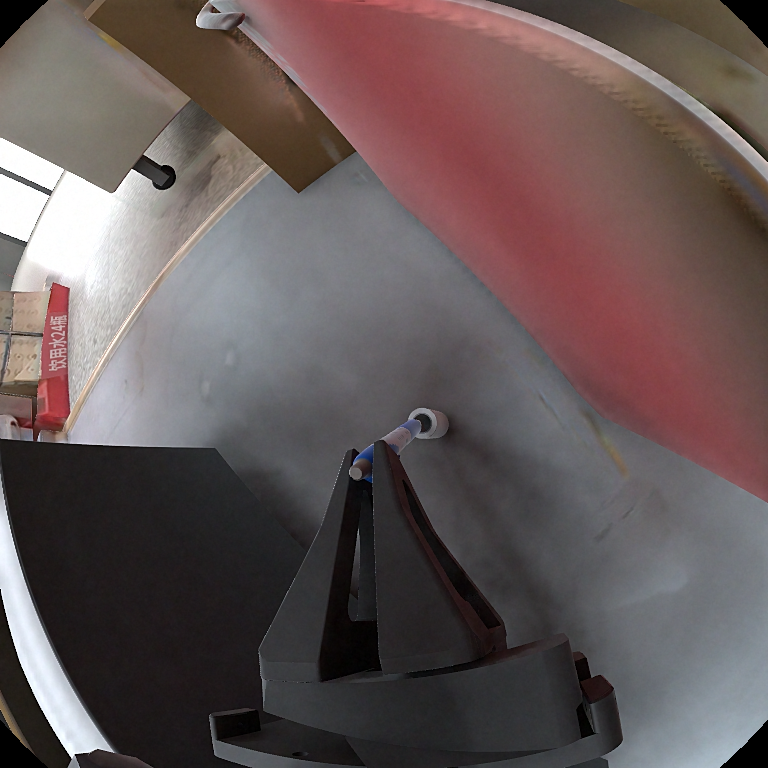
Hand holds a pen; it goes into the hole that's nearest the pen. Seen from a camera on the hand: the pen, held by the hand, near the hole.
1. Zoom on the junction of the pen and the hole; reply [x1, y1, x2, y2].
[370, 370, 470, 470]
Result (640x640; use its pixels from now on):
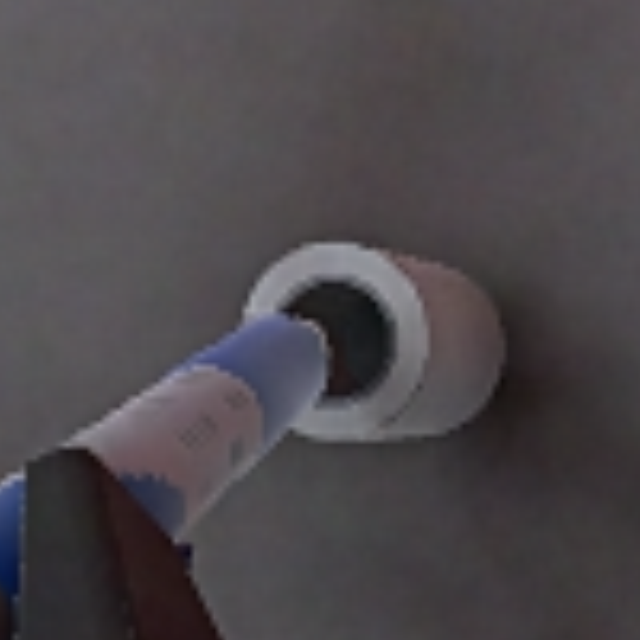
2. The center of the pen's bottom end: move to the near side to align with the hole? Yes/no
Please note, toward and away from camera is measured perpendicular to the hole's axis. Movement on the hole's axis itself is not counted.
yes
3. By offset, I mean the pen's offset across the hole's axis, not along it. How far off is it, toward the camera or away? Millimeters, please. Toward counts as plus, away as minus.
-1.9 mm
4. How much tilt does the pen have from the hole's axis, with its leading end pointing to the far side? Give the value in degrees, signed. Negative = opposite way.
+10
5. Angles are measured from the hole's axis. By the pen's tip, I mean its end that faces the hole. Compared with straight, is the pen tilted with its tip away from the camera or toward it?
It's tilted with its tip away from the camera.
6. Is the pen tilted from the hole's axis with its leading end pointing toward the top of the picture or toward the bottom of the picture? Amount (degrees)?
up, 7 degrees
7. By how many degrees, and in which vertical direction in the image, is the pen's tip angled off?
7° up
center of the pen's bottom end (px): (306, 342)
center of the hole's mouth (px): (332, 340)
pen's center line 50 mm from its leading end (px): (227, 409)
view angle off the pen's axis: 10 degrees
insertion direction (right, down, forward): [0.38, 0.13, 0.92]
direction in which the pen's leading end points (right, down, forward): [0.23, -0.01, 0.97]
